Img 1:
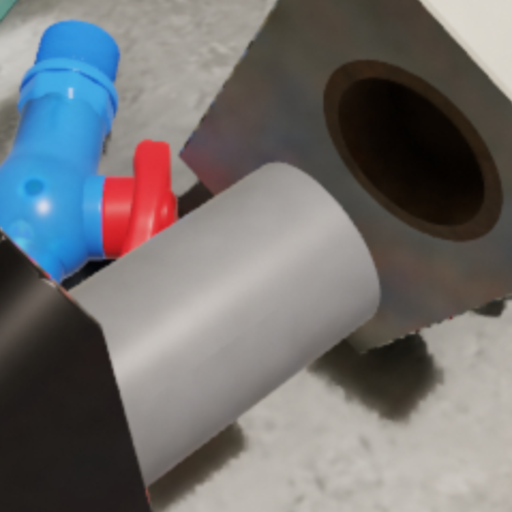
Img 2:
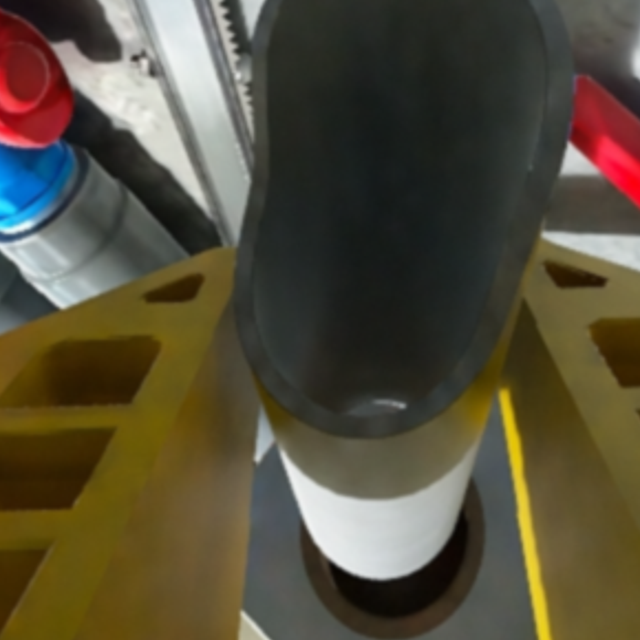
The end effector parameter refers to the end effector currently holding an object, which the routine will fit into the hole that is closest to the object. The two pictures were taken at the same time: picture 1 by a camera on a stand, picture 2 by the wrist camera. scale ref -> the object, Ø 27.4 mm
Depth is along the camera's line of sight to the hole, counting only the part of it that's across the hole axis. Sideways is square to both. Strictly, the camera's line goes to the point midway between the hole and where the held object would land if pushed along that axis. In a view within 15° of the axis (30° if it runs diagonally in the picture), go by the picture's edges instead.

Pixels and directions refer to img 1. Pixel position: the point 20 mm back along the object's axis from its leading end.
[209, 316]
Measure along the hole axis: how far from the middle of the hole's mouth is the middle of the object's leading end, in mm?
21.3 mm
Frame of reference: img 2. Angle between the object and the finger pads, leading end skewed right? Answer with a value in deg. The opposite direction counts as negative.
-1
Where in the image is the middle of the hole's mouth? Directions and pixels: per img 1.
[407, 154]
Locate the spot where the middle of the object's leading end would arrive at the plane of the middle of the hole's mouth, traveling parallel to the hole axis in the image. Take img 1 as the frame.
[405, 157]
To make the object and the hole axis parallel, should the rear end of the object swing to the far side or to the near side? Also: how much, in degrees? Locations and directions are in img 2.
6° to the far side
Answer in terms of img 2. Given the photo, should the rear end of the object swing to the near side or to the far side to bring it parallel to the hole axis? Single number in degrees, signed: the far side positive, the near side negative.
6
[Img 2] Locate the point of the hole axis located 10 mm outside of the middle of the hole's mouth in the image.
[384, 506]
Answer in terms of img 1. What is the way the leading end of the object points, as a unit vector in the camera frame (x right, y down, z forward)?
[0.77, -0.53, 0.35]
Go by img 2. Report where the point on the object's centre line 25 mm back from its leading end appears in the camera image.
[378, 435]
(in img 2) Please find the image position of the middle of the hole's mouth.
[391, 523]
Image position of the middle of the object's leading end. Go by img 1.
[315, 242]
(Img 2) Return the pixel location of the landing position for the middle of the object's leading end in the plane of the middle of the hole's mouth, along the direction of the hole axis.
[394, 518]
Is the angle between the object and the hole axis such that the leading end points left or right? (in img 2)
Left
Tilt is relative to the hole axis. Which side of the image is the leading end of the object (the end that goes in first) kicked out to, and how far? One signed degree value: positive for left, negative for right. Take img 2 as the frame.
5°
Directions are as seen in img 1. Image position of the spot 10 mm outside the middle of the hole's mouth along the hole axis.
[366, 193]
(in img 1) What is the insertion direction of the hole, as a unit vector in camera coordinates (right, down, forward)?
[0.68, -0.63, 0.37]
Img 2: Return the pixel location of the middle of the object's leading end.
[380, 479]
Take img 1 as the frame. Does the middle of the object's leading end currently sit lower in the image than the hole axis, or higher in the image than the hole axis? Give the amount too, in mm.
0.0 mm
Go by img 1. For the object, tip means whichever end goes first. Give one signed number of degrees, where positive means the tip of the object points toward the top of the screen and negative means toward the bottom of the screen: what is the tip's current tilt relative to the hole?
-8
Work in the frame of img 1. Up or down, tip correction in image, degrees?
Up 8°
